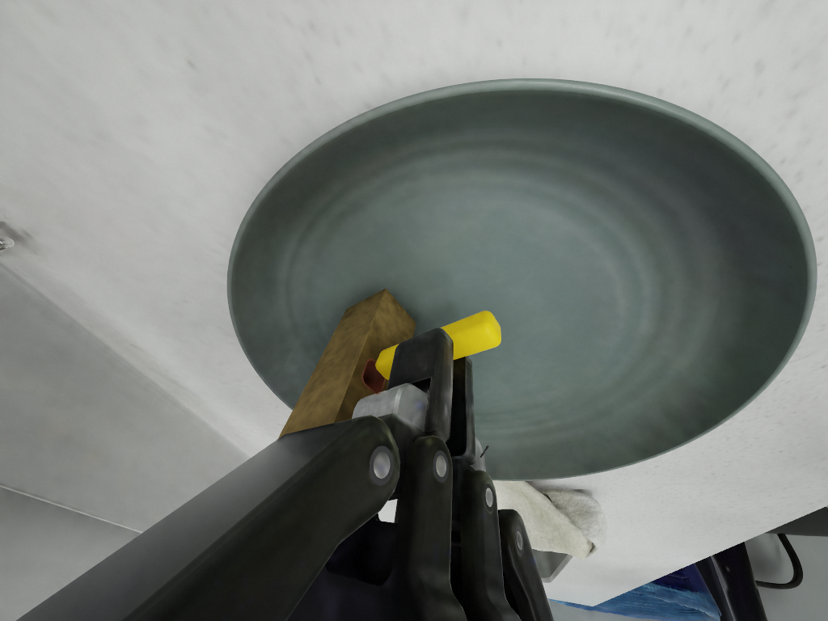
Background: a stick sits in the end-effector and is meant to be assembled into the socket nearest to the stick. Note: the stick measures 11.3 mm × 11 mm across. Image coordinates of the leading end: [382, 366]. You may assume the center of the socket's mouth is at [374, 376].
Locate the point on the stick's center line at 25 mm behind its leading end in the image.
[430, 349]
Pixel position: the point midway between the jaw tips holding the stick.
[435, 350]
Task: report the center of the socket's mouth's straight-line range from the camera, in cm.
12.0 cm
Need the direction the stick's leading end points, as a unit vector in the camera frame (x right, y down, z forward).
[-0.80, 0.36, 0.48]
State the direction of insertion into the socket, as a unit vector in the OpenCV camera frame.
[-0.81, 0.37, 0.47]
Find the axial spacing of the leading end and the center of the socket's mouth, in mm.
2.8
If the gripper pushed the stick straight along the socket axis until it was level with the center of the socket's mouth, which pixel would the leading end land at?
[378, 367]
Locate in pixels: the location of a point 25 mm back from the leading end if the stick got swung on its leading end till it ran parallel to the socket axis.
[430, 349]
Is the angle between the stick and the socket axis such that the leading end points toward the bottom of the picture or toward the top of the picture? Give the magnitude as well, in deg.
0 deg
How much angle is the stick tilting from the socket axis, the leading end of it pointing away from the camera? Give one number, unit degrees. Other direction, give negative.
1
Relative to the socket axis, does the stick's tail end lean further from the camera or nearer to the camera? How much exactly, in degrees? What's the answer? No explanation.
1 deg nearer
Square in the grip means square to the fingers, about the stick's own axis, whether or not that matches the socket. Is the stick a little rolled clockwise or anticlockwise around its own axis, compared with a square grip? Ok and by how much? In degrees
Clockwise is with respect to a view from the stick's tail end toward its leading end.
8 deg clockwise
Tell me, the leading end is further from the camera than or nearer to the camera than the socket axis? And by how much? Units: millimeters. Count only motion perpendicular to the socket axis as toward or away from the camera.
4.0 mm further
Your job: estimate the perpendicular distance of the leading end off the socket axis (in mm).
4.9
